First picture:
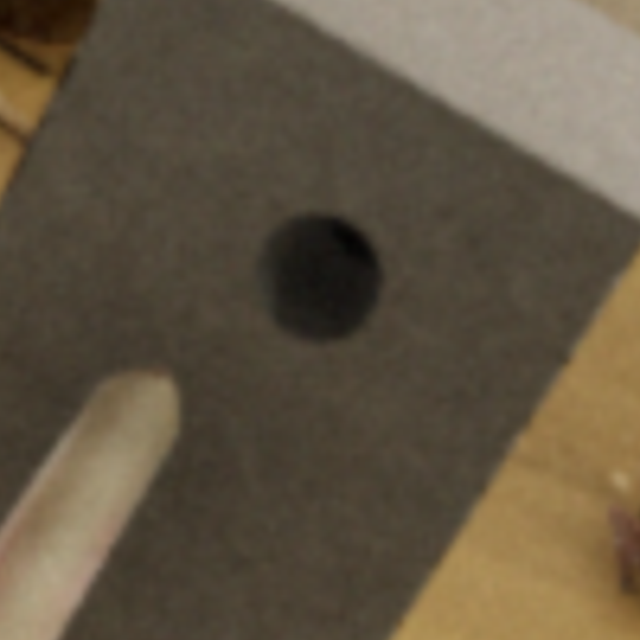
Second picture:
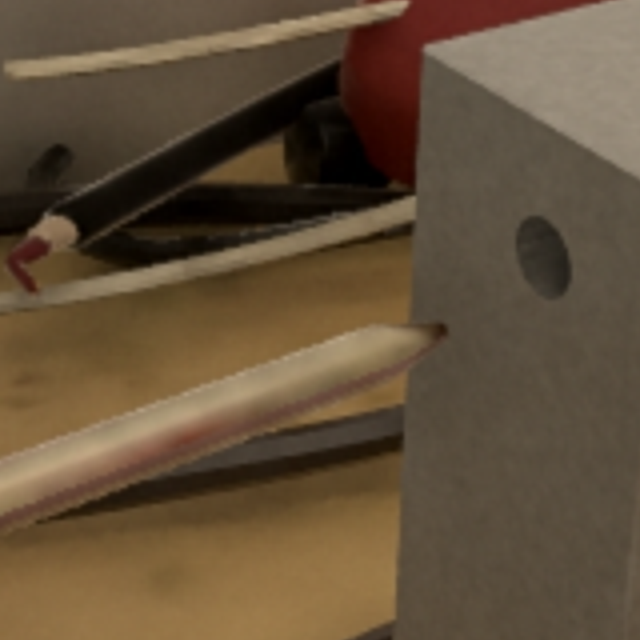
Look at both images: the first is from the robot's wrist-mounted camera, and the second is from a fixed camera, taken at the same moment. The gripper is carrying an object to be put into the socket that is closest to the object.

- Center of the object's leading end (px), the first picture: (158, 378)
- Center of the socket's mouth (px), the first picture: (317, 279)
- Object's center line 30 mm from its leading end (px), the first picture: (57, 539)
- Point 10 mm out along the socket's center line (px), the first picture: (277, 321)
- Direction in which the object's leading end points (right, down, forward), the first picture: [0.26, -0.44, 0.86]
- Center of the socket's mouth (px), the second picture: (543, 258)
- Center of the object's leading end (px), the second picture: (442, 331)
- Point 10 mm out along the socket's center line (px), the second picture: (460, 286)
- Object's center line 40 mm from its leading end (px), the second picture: (86, 466)
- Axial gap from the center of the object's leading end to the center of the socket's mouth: 7.9 mm
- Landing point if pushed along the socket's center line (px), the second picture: (505, 308)
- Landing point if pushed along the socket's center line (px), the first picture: (192, 344)

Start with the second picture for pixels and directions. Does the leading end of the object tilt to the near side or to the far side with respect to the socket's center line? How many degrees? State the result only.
Far side, 6°

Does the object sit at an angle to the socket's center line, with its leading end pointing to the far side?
Yes

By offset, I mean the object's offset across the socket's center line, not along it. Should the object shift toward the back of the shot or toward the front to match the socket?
Toward the front

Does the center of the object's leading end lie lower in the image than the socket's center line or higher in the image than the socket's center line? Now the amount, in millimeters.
Lower, 3.5 mm

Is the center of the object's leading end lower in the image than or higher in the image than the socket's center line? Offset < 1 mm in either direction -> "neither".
Lower

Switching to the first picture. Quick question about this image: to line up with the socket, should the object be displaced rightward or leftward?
It should be displaced rightward.
